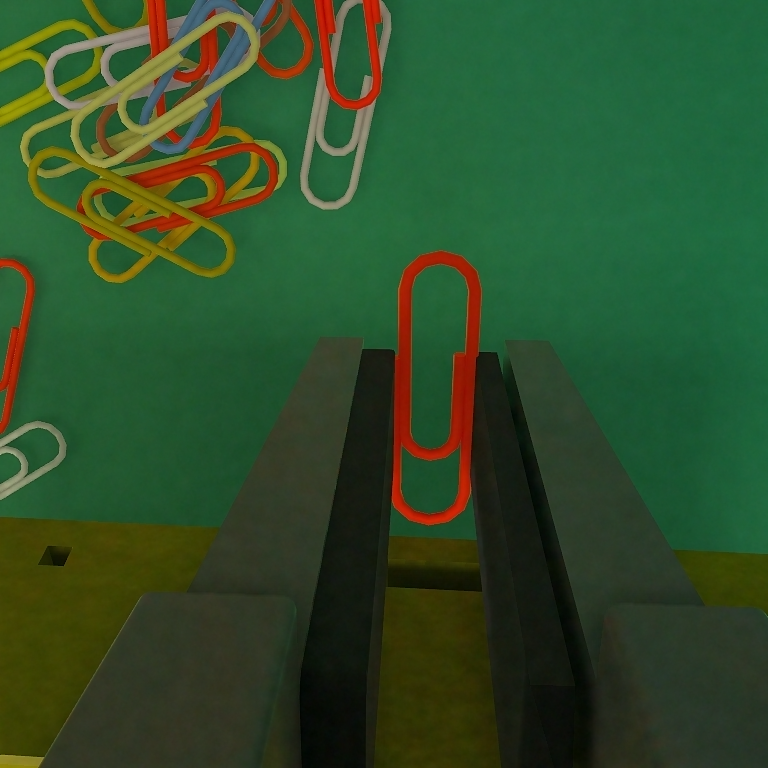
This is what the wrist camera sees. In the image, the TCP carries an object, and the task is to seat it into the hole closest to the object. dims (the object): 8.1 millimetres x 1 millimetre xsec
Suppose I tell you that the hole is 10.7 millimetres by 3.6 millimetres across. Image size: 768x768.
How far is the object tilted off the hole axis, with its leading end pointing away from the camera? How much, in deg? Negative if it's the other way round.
-12
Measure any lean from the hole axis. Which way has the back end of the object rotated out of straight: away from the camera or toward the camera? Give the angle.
Away from the camera, 12°
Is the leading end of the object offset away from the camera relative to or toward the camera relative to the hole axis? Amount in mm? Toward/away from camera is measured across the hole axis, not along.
away, 3.9 mm
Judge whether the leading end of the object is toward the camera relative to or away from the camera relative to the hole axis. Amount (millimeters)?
away, 3.9 mm
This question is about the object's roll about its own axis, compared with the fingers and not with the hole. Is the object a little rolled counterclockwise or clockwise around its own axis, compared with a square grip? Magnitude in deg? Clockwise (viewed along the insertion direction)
clockwise, 1°
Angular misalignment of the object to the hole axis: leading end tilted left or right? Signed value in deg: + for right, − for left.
1
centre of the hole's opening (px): (438, 575)
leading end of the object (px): (428, 524)
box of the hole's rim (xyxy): [382, 558, 493, 592]
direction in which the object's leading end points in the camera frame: [0.00, 0.92, 0.40]
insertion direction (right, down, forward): [-0.01, 0.82, 0.58]
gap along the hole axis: 2.8 mm
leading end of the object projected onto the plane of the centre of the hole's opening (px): (427, 544)
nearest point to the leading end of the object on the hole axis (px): (439, 554)
